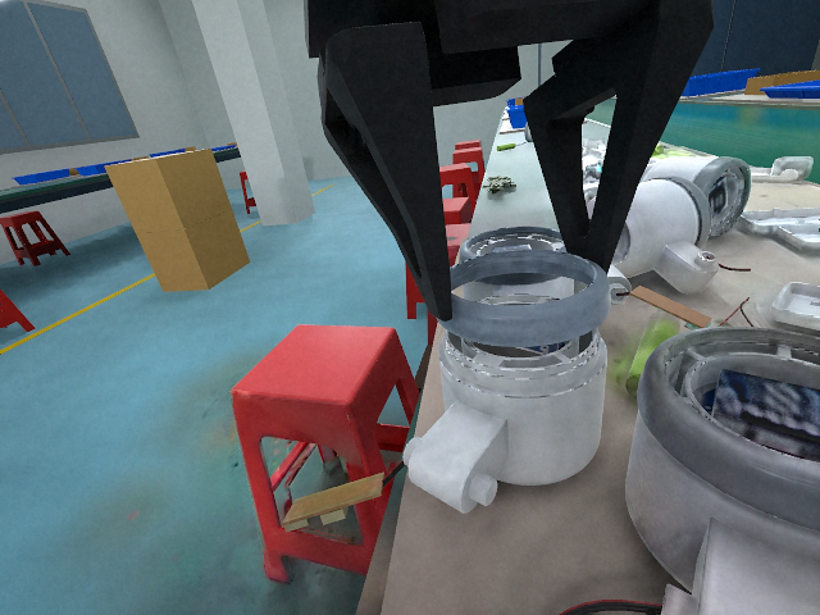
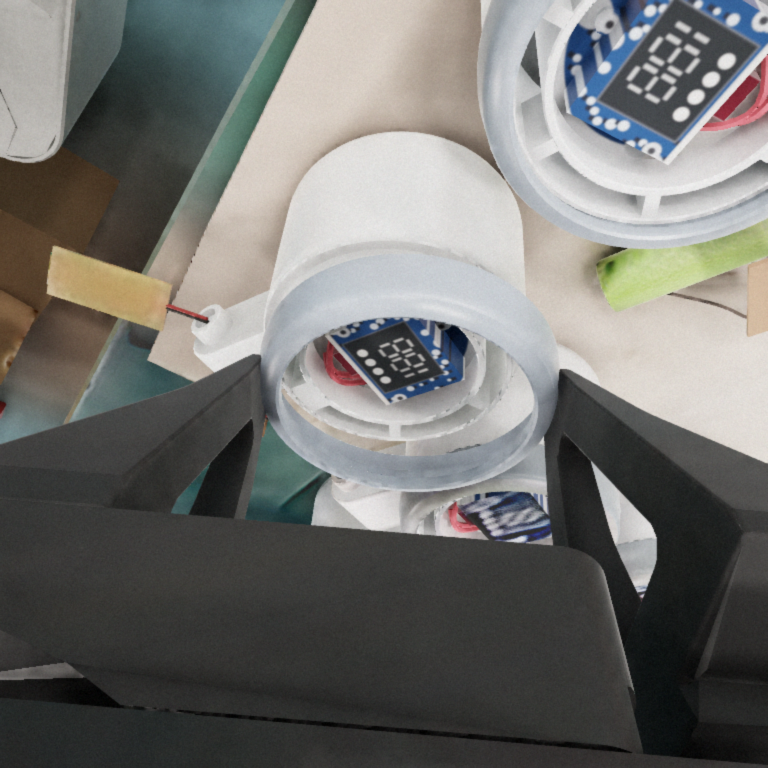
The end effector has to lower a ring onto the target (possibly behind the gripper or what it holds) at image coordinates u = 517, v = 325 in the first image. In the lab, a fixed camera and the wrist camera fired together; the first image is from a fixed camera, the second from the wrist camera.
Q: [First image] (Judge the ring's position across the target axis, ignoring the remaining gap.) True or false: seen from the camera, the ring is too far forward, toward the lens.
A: False

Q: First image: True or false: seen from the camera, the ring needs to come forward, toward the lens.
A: True
